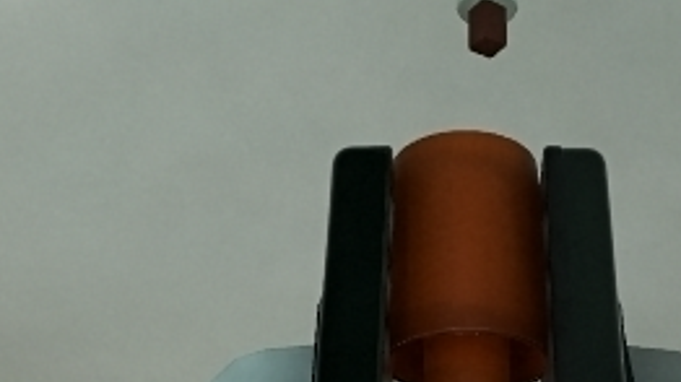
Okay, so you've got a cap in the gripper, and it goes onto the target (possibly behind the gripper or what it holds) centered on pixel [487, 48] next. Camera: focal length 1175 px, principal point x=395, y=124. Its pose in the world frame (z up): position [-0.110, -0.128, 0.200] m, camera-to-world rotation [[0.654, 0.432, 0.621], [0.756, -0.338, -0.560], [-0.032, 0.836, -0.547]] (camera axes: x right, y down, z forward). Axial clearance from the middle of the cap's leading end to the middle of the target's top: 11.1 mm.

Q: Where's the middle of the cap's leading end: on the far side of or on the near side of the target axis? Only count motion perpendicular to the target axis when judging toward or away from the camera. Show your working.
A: Leading end at x=463, y=168, target at x=487, y=48
Gap along the axis ≈ 11.1 mm
Pushed straight on, it lands at x=463, y=94
Its miss has a component of 46.1 px to the far side
Scale that way ≈ 4.66 px/mm
Offset = 46.1 / 4.66 = 9.9 mm
Answer: Far side
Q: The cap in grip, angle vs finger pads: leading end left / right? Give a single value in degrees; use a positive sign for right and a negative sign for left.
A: -1
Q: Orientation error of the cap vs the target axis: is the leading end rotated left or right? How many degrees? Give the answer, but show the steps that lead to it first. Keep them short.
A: Leading end at x=463, y=168
20 mm back along its center line: x=466, y=317
If it were straight, that would be at x=464, y=317
The difference has a component of 2.3 px right
At about 8.72 px/mm, that's 2.3 / 8.72 = 0.3 mm
Its tail end leans asin(0.3 / 20) = 1° that way, so its leading end points left
Answer: Left, 1 degree
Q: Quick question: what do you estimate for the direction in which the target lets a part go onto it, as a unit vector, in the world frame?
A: [0.00, 0.00, -1.00]
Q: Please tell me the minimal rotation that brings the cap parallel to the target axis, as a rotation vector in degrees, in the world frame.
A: [1, -1, 0]
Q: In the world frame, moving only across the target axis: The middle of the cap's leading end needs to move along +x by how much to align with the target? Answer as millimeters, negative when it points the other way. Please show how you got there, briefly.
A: Move right ≈ 3.0 mm, along [0.61, 0.80, 0.00]
Move to the far side ≈ -9.9 mm, along [0.80, -0.61, 0.00]
x: 3.0 × 0.61 + -9.9 × 0.8 = -6.1 mm
Answer: -6.1
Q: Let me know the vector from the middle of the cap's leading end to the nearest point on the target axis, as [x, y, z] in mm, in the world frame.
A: [-6.0, 8.4, 0.0]
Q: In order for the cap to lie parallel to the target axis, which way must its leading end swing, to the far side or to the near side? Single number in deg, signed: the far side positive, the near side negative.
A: 0
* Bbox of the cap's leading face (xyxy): [390, 128, 537, 204]
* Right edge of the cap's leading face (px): x=537, y=167
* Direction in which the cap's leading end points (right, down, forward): [0.02, -0.84, 0.55]
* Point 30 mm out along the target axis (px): x=490, y=270
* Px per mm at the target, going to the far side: 4.9
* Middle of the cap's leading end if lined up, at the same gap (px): x=488, y=124
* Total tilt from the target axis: 1 degree
